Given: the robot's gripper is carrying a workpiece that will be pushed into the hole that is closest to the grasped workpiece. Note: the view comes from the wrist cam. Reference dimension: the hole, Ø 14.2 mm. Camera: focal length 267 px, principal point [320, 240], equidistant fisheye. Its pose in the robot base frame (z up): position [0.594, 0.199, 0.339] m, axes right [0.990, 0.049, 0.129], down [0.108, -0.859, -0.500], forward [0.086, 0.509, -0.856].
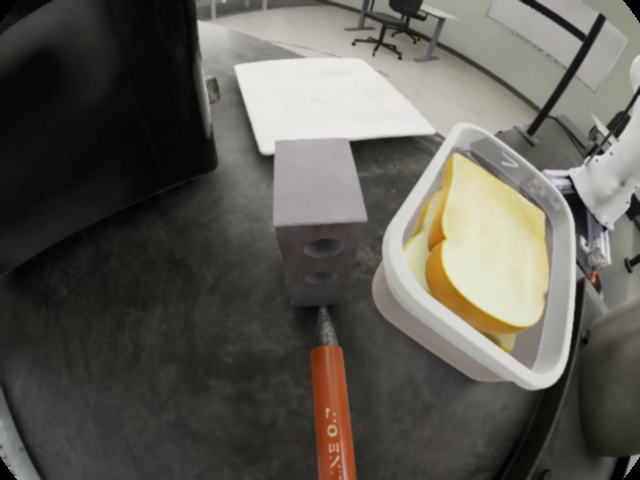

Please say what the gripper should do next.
Tilt the workpiece's tail end 16.1 degrees away from the camera, pivoting on its leading end. Then slide it straight in.
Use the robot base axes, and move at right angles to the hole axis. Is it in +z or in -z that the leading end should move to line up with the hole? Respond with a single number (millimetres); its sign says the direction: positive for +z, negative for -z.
0.2
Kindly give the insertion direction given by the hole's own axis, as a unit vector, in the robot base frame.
[-0.14, 0.99, 0.00]
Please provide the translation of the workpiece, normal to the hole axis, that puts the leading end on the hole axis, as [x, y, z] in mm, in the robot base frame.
[0.5, 0.1, 0.2]
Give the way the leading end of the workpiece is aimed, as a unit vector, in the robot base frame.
[-0.08, 0.96, -0.27]
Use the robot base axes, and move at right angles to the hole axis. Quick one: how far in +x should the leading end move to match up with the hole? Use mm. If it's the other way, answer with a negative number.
0.5
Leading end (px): [322, 302]
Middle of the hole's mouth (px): [321, 277]
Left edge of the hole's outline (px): [305, 279]
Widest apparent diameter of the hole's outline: 32 px
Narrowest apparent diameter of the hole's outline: 12 px
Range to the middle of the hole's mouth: 11.9 cm
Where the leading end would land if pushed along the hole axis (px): [320, 278]
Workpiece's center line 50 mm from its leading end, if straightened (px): [334, 419]
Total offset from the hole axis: 0.6 mm
